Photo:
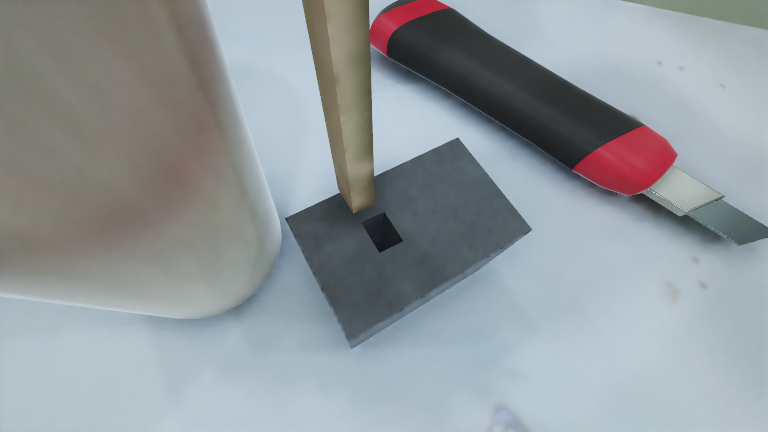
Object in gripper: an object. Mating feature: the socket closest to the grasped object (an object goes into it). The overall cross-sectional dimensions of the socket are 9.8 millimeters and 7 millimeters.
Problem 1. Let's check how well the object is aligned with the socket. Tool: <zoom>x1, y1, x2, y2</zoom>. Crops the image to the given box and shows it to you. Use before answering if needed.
<zoom>250, 120, 430, 300</zoom>
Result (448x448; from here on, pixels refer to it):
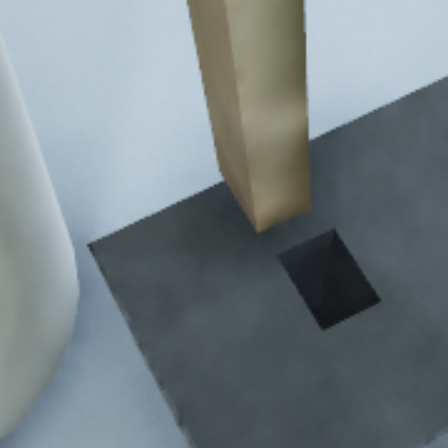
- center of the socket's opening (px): (328, 278)
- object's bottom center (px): (264, 190)
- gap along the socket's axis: 5.1 mm
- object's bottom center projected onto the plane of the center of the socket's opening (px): (264, 212)
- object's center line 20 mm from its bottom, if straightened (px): (265, 75)
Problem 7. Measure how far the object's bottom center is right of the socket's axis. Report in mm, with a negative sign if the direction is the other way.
-7.5
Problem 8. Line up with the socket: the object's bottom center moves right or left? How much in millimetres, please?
right, 7.5 mm
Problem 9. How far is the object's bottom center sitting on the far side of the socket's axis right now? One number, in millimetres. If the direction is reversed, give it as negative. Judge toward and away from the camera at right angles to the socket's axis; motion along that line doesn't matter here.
6.9
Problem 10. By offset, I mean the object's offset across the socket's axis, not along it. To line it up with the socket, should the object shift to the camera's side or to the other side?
the camera's side
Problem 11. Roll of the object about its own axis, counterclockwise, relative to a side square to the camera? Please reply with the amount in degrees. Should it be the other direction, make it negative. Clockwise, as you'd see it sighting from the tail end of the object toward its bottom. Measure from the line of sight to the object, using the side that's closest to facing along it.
22.6
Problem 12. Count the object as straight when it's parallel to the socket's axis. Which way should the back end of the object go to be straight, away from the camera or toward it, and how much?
Toward the camera, 6.7 degrees.
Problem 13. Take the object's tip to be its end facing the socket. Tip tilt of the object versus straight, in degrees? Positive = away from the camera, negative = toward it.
-6.7°
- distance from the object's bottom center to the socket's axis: 10.2 mm
